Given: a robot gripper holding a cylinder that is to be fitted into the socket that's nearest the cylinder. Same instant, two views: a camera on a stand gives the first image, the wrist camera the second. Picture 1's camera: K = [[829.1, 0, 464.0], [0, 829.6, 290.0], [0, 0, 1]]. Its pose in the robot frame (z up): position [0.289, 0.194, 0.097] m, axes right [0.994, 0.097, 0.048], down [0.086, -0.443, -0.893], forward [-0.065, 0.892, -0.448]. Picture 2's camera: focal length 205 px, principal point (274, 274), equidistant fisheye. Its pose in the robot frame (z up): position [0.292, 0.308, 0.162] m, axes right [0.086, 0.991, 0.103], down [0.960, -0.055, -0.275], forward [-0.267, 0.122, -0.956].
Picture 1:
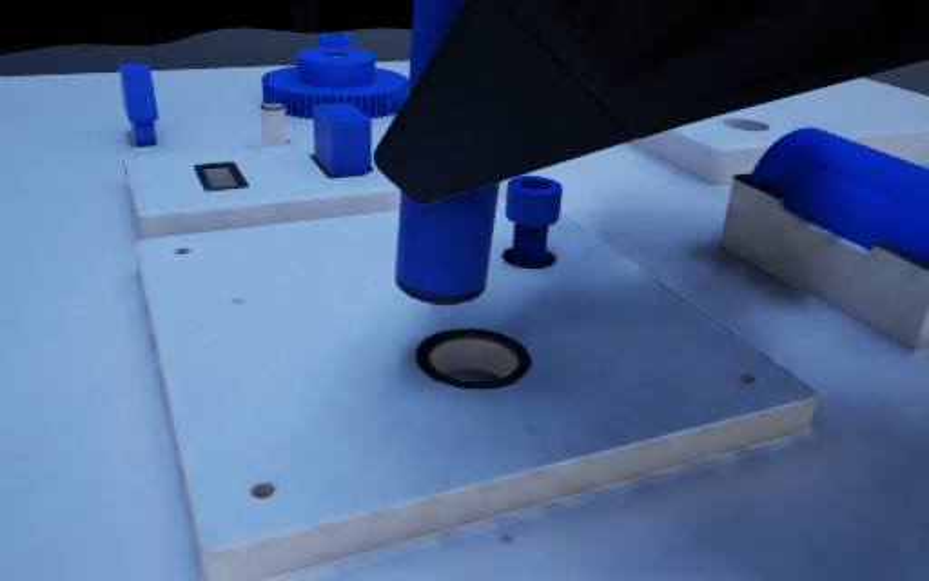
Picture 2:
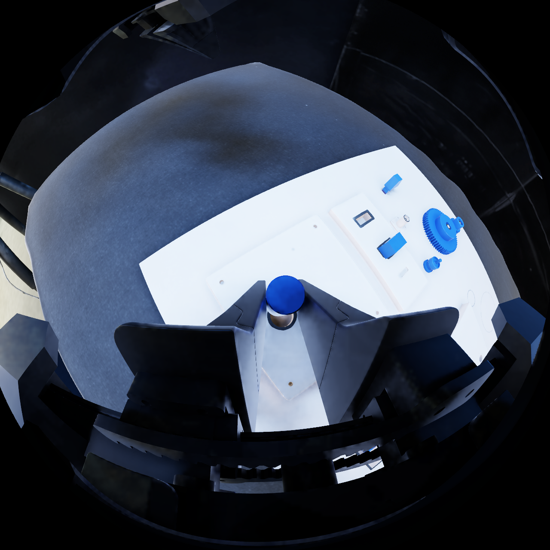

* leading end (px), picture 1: (440, 282)
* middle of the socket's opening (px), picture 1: (473, 357)
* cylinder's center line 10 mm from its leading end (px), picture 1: (445, 232)
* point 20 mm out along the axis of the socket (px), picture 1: (479, 261)
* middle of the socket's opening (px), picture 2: (282, 315)
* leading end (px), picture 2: (277, 303)
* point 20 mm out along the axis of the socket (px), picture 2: (286, 312)
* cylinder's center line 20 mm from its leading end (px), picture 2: (280, 301)
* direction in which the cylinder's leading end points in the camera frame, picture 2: [-0.05, 0.21, 0.98]
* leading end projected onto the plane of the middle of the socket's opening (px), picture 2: (275, 307)
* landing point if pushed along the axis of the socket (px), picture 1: (437, 366)
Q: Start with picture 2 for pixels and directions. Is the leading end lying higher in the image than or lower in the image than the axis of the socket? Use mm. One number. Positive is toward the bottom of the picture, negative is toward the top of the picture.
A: -6.1
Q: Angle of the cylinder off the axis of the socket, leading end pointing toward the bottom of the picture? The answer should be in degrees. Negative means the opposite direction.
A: -4
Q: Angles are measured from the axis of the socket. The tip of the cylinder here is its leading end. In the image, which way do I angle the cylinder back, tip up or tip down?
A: Tip down
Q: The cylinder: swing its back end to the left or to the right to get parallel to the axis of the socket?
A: right
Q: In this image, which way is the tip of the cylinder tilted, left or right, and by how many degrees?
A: Right, 3 degrees
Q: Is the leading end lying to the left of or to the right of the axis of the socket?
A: left
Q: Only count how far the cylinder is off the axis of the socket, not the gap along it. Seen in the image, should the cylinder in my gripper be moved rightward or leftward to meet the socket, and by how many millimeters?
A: Rightward, 5.0 mm
